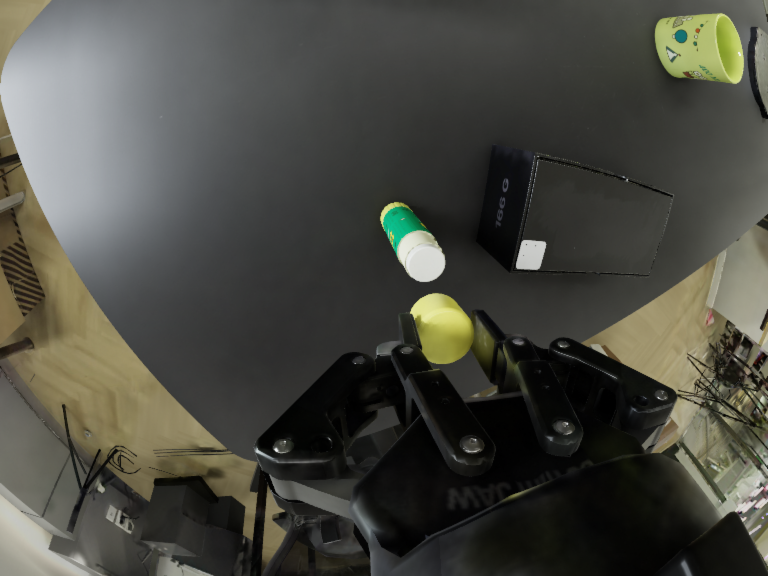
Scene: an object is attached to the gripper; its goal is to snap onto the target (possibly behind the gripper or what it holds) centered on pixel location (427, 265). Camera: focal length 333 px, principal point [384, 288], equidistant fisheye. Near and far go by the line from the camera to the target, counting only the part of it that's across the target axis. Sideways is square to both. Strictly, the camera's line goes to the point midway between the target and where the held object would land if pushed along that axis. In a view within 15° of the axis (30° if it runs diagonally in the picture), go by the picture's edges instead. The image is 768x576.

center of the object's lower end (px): [435, 319]
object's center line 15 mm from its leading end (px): [440, 328]
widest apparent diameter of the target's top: 39 px
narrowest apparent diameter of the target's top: 34 px
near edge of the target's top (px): [418, 249]
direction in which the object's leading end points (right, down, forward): [-0.03, -0.23, 0.97]
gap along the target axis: 32 mm
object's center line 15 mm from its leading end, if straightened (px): [442, 334]
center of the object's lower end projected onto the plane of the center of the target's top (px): [422, 292]
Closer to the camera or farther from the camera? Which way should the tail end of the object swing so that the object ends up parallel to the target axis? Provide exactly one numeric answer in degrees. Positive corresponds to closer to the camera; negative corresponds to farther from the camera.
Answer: -16
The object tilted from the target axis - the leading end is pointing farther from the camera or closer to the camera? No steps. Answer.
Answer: farther
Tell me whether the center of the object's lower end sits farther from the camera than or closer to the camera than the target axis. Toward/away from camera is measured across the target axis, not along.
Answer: farther
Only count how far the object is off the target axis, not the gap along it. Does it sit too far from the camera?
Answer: Yes.
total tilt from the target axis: 16 degrees
